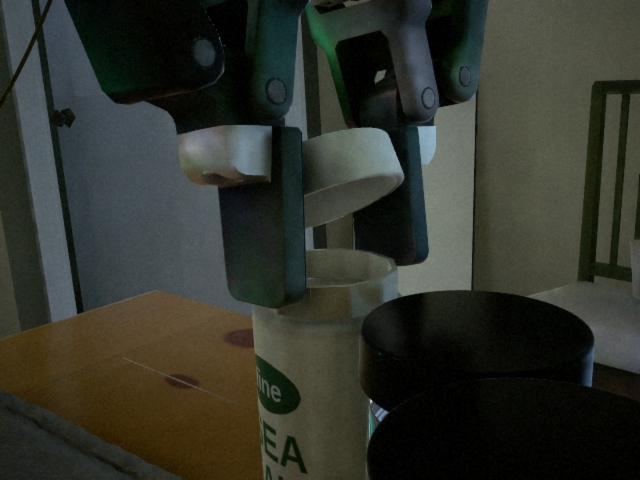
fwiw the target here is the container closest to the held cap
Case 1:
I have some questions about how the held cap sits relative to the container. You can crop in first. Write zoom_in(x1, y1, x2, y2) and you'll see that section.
zoom_in(230, 80, 460, 310)
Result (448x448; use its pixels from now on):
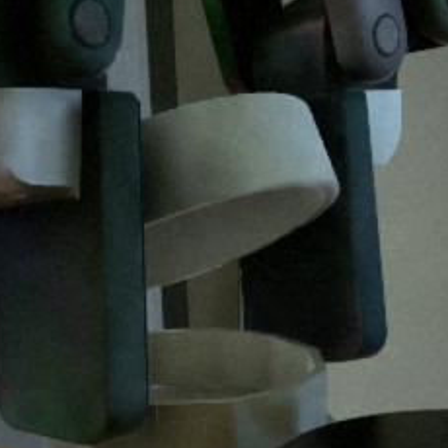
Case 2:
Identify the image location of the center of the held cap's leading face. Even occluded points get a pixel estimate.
(188, 247)
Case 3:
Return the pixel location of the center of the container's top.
(190, 362)
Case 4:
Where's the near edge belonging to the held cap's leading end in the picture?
(164, 215)
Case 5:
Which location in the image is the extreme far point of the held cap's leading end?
(207, 272)
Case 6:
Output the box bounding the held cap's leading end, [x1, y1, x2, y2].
[35, 180, 340, 306]
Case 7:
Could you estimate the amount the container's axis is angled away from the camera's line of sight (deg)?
74
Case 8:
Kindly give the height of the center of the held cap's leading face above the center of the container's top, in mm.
15.5
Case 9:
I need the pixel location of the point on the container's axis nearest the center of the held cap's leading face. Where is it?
(187, 247)
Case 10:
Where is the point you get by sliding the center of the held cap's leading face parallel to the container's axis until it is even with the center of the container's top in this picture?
(192, 362)
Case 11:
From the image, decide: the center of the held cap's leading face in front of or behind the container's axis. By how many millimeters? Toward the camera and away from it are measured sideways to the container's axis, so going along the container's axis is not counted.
0.0 mm
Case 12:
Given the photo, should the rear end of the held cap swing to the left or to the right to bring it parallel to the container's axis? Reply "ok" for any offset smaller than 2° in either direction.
Right
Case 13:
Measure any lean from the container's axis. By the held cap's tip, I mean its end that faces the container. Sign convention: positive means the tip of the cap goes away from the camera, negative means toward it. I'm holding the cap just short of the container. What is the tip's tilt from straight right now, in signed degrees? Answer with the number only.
-24
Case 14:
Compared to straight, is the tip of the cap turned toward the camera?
Yes
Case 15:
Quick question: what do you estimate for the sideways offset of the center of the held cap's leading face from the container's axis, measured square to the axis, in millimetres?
0.2
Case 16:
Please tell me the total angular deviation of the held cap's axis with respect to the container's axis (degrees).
29
